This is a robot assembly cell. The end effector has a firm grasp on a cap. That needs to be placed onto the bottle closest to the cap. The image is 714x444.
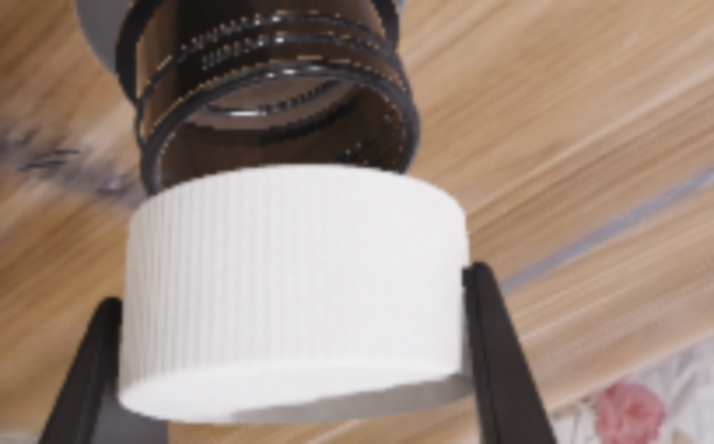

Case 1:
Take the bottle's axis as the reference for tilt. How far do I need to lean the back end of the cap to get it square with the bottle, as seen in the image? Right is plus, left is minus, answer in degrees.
10°
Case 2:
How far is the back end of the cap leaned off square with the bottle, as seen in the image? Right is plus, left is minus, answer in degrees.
-10°
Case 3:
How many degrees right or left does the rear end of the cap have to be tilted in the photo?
10° right.
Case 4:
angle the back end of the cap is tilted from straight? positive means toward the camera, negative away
-11°
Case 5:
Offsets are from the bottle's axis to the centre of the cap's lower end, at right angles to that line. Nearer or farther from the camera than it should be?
farther
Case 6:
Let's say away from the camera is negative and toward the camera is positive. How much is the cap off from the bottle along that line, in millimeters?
-2.2 mm
